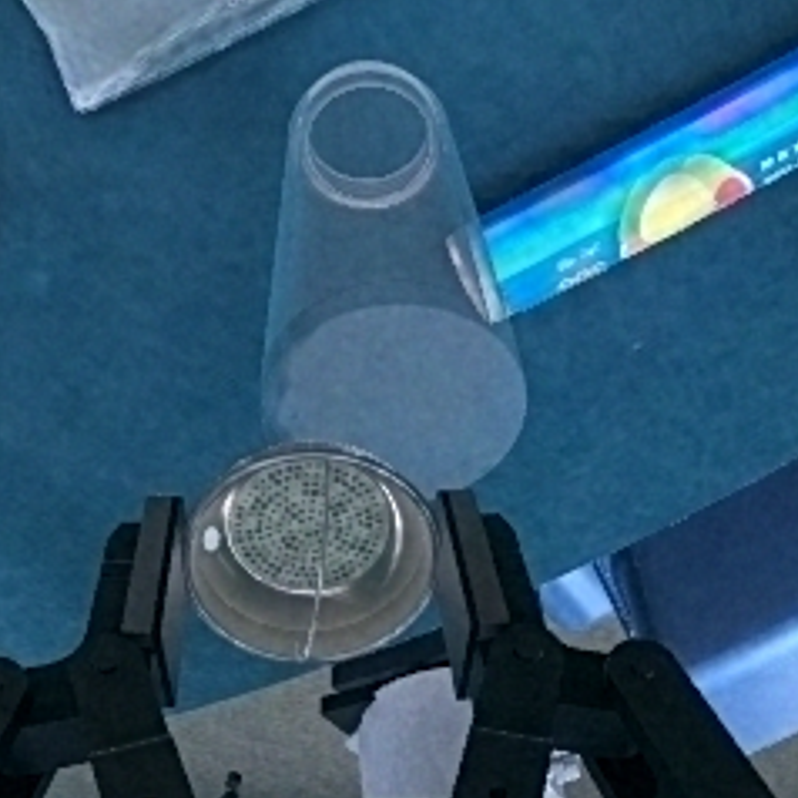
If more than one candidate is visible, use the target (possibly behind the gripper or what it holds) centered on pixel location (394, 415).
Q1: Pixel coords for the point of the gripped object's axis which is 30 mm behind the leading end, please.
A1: (314, 613)
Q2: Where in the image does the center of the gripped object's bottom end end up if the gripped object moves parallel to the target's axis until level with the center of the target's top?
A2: (313, 406)
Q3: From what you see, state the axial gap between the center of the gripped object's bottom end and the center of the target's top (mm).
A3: 39 mm
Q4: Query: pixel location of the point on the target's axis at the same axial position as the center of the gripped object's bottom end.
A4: (403, 535)
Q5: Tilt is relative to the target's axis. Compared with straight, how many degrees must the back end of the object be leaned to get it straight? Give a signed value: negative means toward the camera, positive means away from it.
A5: +16.4°
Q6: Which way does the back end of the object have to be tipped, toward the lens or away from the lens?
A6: Away from the lens
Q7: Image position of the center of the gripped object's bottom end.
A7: (309, 526)
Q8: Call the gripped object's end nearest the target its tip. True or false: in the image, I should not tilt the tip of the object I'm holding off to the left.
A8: True
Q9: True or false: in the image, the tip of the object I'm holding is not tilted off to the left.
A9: False
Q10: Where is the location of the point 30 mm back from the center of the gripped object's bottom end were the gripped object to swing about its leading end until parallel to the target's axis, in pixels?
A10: (305, 644)
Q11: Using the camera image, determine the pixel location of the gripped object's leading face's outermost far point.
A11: (314, 600)
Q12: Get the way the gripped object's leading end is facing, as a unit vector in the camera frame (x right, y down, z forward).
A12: [-0.03, -0.23, 0.97]
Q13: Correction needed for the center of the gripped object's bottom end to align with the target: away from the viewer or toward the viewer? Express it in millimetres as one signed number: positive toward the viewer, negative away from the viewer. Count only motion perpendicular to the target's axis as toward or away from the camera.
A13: -4
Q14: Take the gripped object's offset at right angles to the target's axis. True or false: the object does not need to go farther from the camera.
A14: False
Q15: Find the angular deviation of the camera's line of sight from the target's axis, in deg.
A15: 41.4°
